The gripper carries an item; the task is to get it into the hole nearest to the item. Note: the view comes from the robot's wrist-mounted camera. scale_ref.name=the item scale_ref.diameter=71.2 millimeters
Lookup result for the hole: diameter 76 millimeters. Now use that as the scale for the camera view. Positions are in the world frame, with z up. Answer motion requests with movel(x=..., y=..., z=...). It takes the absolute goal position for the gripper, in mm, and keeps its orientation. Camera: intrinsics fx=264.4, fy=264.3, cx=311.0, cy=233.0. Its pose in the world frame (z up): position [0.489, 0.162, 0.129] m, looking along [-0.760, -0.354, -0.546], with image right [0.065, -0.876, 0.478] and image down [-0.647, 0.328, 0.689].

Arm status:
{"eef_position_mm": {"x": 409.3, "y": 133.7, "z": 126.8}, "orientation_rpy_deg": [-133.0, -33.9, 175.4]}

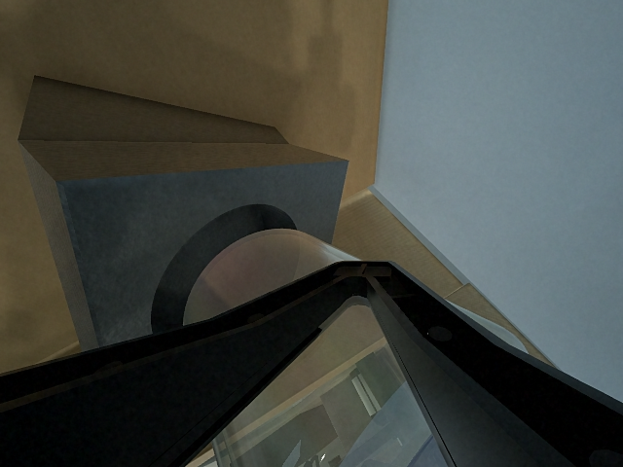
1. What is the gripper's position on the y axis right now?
133.7 mm
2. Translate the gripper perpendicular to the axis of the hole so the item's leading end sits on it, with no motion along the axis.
movel(x=414.3, y=135.4, z=126.4)
